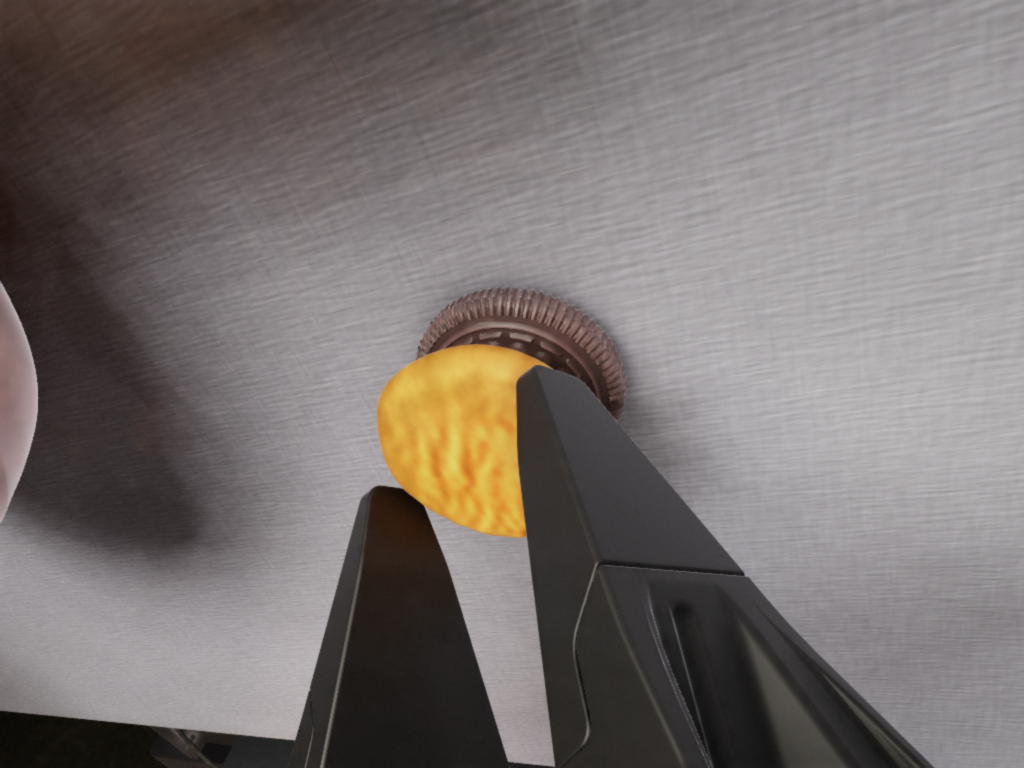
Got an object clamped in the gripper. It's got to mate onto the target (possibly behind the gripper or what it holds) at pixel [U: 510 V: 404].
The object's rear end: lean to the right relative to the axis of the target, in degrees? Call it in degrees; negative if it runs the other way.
-1.3
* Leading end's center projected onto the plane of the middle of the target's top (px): [517, 386]
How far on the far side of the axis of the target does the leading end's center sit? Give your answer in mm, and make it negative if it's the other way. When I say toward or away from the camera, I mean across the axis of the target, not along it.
-5.1
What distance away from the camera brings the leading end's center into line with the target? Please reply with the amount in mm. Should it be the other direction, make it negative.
5.1
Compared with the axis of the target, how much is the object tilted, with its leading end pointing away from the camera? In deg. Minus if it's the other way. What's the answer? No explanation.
-0.5
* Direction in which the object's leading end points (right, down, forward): [0.26, -0.62, 0.74]
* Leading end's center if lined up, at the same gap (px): [491, 456]
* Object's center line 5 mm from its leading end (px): [491, 458]
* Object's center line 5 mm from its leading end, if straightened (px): [491, 458]
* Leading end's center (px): [498, 439]
